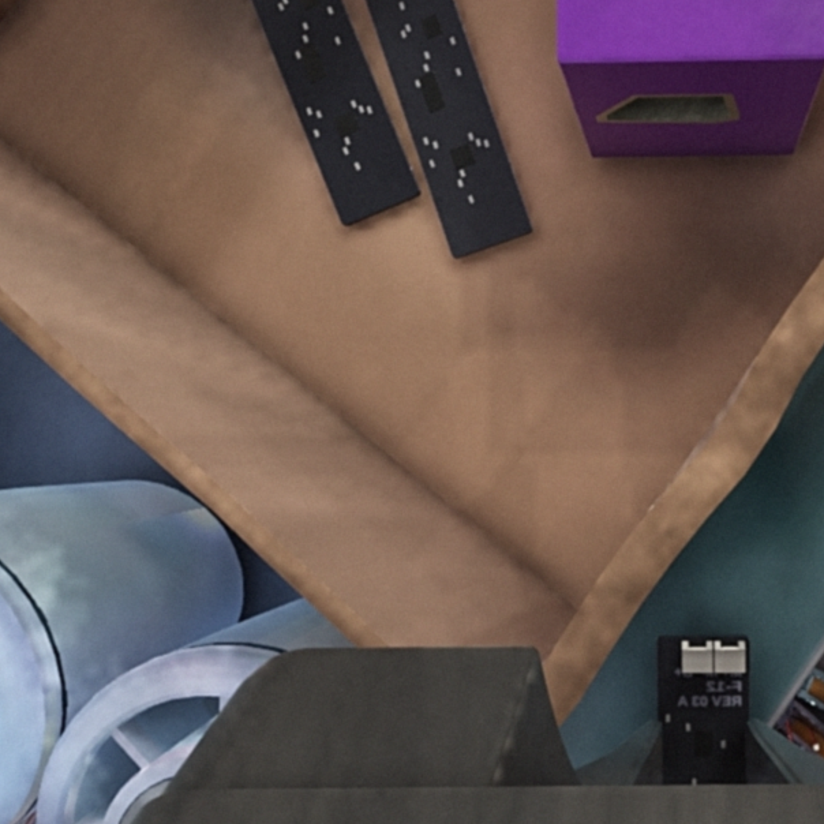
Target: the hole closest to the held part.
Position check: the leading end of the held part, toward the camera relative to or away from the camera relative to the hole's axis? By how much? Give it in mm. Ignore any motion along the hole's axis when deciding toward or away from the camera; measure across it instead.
away, 10.2 mm

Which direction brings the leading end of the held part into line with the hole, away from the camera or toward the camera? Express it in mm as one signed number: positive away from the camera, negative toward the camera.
-10.2

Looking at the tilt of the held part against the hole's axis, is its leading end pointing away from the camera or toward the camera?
toward

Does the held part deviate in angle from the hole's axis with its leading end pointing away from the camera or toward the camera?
toward

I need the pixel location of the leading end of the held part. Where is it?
(703, 639)

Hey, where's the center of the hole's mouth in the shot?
(667, 110)

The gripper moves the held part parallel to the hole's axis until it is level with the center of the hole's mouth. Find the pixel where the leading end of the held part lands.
(697, 131)

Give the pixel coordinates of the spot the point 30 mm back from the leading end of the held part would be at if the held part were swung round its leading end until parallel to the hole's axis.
(704, 787)

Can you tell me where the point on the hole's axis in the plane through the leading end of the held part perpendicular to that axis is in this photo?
(672, 655)
